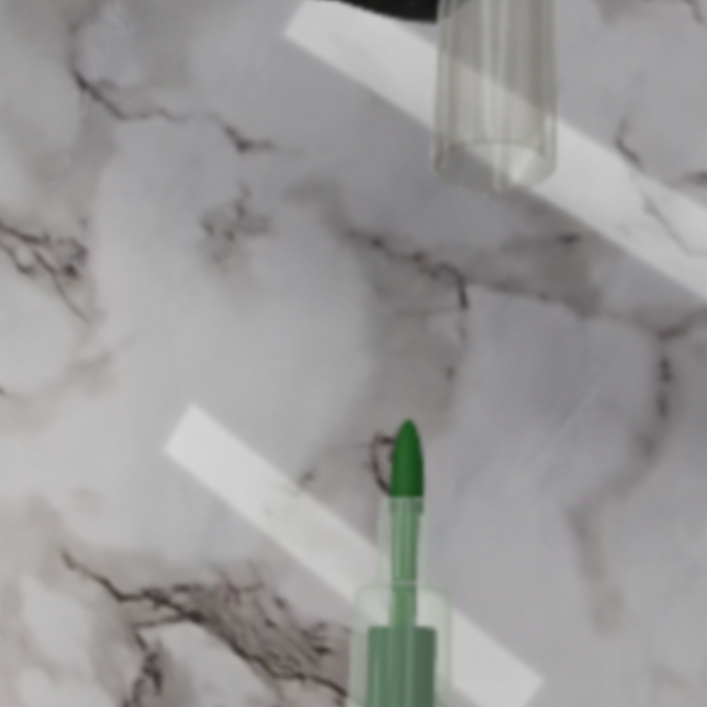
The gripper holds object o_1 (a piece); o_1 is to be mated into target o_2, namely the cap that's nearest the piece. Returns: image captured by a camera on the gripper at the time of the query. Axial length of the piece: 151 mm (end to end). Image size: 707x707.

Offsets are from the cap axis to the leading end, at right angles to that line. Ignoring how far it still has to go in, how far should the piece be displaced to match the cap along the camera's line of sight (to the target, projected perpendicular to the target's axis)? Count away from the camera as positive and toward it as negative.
+6.6 mm
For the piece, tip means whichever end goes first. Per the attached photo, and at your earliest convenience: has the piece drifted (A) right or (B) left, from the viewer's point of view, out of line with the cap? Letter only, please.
B
